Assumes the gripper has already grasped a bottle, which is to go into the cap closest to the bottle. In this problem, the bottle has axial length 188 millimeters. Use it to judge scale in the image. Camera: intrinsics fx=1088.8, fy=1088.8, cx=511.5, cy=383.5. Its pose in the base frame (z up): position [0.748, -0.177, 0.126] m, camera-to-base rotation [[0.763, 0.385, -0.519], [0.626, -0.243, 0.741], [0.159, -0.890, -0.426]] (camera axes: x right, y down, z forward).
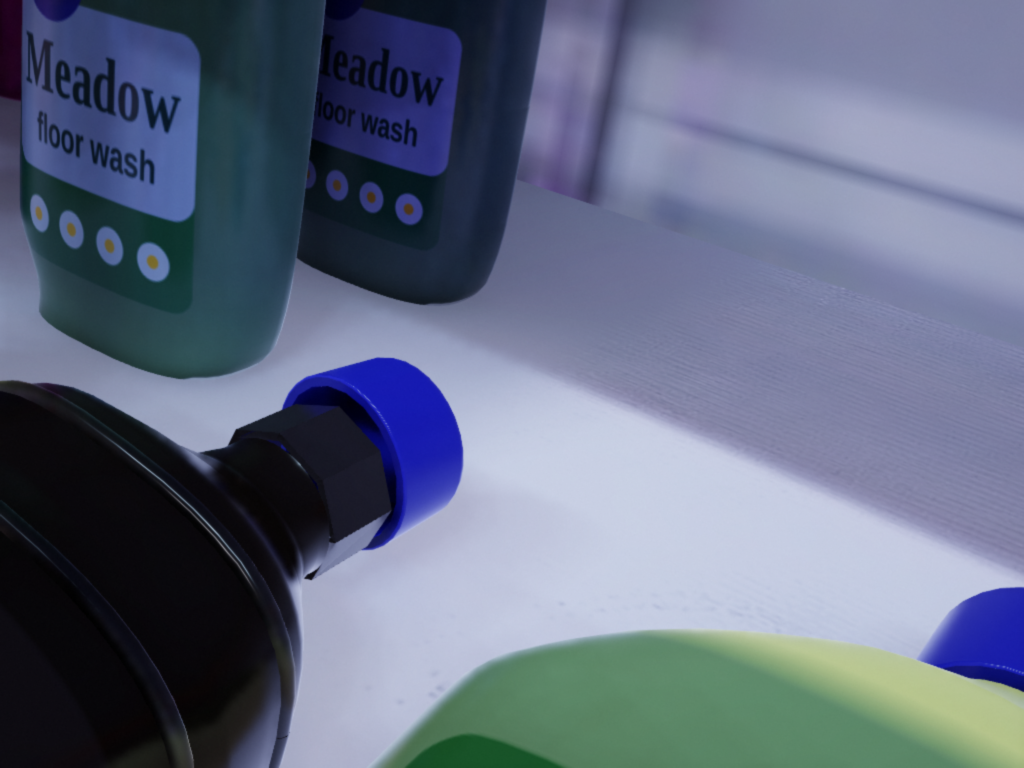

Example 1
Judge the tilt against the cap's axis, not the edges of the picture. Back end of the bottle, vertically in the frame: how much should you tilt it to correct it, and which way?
2.6°, up
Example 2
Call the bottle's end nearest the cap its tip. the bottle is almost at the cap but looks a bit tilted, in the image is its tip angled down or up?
its tip is angled up.
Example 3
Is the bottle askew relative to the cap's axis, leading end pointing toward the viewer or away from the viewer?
Away
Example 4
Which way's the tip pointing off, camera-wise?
Away from the camera.
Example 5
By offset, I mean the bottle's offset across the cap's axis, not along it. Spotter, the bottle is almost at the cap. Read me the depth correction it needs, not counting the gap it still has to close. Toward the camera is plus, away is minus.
-2.1 mm
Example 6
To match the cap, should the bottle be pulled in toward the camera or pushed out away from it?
Pushed out
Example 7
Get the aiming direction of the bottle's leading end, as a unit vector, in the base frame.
[-0.08, 1.00, 0.02]
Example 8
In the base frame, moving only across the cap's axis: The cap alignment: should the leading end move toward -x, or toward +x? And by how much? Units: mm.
-x, 2.4 mm
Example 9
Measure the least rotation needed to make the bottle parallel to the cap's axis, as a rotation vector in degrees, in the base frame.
[0, 0, -4]
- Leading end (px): (331, 475)
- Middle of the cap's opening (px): (338, 464)
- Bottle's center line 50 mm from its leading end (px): (76, 604)
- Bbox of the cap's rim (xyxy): [285, 386, 396, 540]
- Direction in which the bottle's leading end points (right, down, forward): [0.57, -0.29, 0.77]
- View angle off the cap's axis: 53.2°
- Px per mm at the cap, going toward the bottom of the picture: 5.7
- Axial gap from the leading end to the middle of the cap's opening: 3.8 mm
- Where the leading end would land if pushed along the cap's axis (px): (348, 467)
